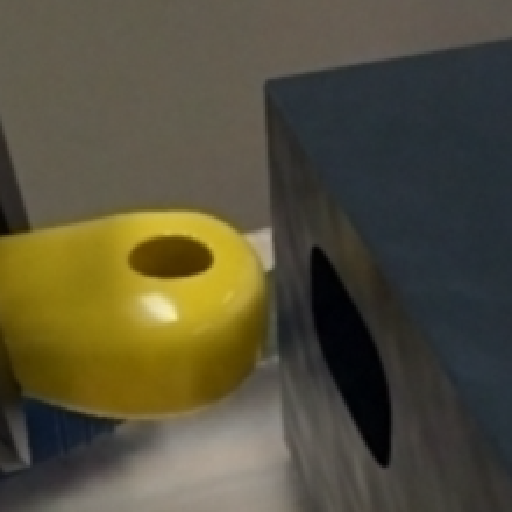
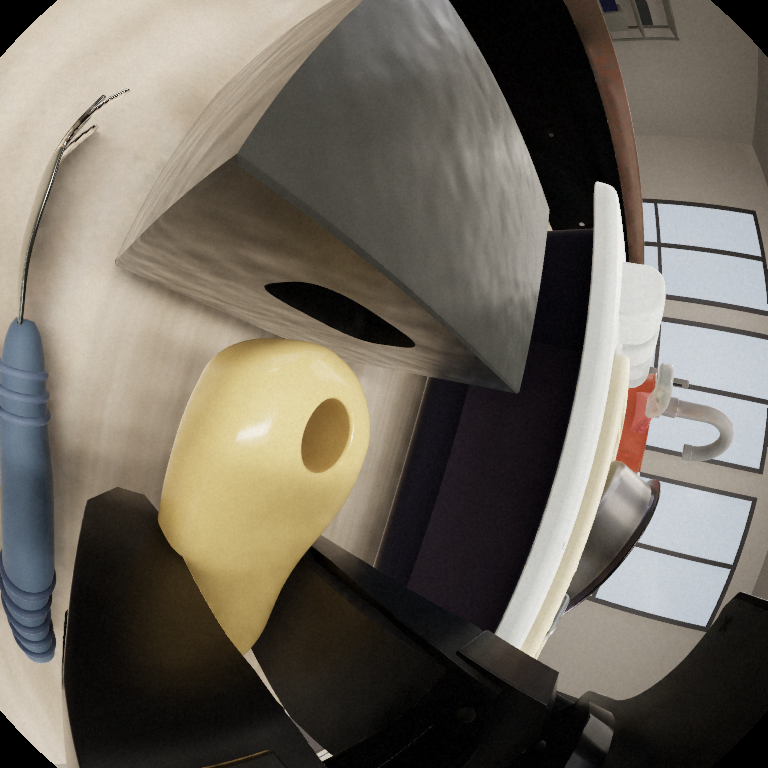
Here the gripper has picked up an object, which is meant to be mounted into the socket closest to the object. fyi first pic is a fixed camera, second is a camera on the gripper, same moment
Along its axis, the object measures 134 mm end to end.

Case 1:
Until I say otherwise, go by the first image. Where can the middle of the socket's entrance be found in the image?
(347, 351)
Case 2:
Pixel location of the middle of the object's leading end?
(267, 302)
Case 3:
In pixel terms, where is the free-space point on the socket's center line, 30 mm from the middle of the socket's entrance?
(93, 408)
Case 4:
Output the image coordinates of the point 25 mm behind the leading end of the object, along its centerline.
(56, 313)
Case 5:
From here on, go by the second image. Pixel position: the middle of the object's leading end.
(314, 348)
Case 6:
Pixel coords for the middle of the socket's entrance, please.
(344, 318)
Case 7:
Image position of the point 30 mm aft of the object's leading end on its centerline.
(242, 546)
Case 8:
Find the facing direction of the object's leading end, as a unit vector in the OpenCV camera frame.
[0.32, -0.91, 0.26]
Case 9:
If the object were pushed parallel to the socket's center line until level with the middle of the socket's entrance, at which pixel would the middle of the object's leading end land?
(330, 301)
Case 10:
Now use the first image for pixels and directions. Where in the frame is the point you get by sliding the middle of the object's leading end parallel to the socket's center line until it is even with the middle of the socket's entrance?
(327, 290)
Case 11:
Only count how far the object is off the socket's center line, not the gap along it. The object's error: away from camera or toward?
Away from the camera.
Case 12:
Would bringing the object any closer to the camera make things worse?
No
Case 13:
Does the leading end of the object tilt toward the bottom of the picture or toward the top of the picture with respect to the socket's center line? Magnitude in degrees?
Down, 9.0°
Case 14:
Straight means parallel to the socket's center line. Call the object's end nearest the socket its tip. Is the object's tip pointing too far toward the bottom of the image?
Yes
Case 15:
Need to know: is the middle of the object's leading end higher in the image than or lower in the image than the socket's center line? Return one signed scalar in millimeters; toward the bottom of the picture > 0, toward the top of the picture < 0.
-8
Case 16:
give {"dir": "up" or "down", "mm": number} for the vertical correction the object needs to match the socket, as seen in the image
{"dir": "down", "mm": 8}
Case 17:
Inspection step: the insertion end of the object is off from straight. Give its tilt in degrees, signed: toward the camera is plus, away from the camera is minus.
4.8°
